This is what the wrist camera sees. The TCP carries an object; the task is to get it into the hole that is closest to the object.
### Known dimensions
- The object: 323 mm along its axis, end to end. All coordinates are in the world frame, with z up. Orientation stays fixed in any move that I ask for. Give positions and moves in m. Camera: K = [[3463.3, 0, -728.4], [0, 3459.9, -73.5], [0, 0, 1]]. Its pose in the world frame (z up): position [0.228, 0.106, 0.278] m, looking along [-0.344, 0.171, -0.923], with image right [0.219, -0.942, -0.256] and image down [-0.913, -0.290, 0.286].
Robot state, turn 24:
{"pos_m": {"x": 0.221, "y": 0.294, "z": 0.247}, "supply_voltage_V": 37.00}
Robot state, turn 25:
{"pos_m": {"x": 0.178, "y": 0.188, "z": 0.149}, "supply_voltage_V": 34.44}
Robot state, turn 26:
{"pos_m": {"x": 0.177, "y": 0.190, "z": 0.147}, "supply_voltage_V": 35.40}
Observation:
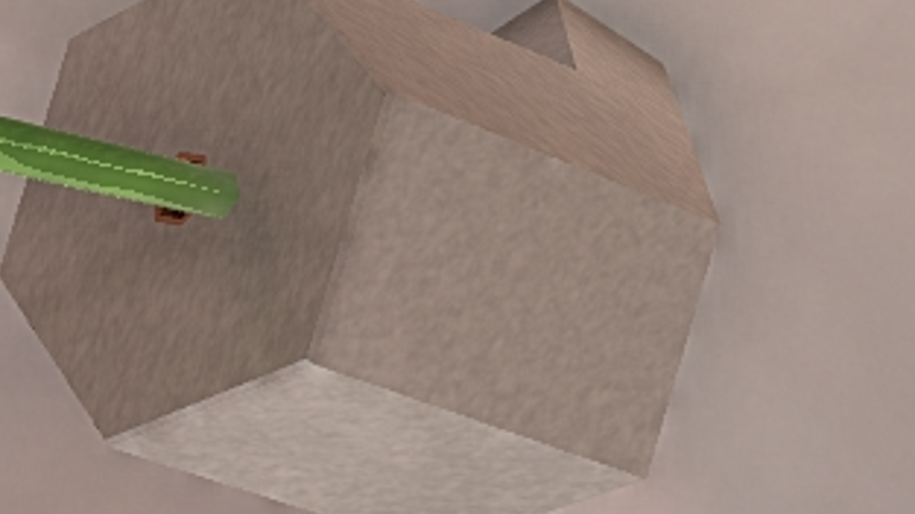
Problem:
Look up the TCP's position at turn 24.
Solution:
{"x": 0.221, "y": 0.294, "z": 0.247}

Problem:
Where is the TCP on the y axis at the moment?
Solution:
0.190 m

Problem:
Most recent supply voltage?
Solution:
35.40 V

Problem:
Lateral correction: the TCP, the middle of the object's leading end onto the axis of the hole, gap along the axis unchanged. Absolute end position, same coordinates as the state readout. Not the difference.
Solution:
{"x": 0.175, "y": 0.194, "z": 0.142}
